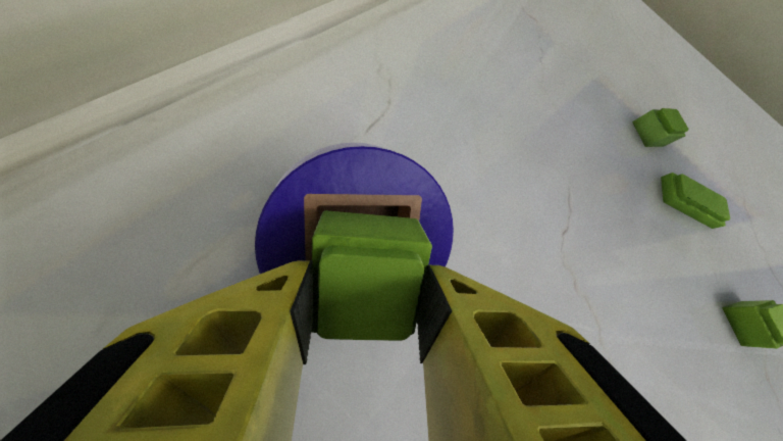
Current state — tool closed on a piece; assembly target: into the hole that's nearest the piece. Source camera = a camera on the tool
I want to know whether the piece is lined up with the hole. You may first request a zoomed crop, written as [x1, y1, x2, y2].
[270, 160, 450, 340]
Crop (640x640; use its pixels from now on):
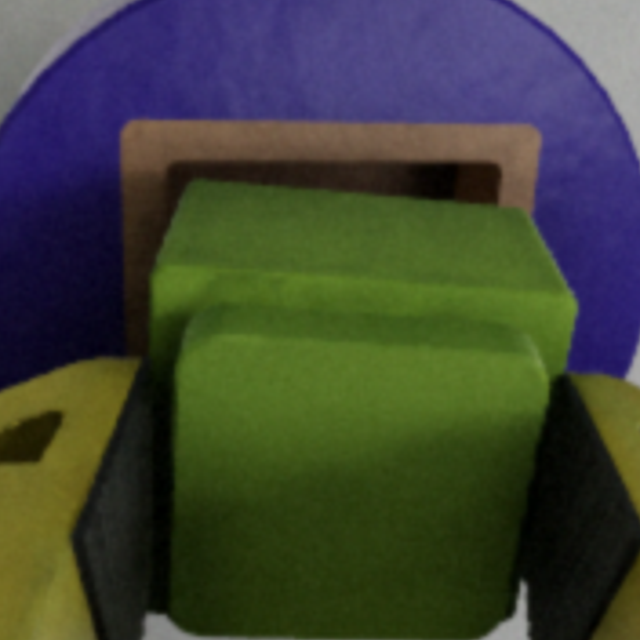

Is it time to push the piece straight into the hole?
Not yet. Tilt the piece's rear end 9° to the right, pivoting on its leading end. Twist it 3° anticlockwise, as seen from its rear end. Then slide it straight in.

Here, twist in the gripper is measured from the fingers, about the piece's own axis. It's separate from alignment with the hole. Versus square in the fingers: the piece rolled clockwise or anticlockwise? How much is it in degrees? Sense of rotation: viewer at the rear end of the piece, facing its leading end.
1° clockwise

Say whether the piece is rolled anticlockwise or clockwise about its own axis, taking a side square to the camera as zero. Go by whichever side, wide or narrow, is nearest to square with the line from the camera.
clockwise

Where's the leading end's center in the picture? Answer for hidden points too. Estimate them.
(345, 345)

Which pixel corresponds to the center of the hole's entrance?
(334, 316)

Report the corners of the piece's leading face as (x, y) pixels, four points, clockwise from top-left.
(185, 177), (531, 207), (481, 487), (172, 474)

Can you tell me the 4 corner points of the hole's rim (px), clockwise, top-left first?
(165, 160), (503, 161), (472, 443), (168, 469)

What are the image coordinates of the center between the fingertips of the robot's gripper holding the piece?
(350, 362)

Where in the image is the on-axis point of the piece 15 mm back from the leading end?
(349, 433)

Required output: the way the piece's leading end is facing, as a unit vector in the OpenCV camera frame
[-0.10, -0.36, 0.93]

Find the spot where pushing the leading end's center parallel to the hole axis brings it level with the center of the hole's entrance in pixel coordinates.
(334, 318)

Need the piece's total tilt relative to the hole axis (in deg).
9
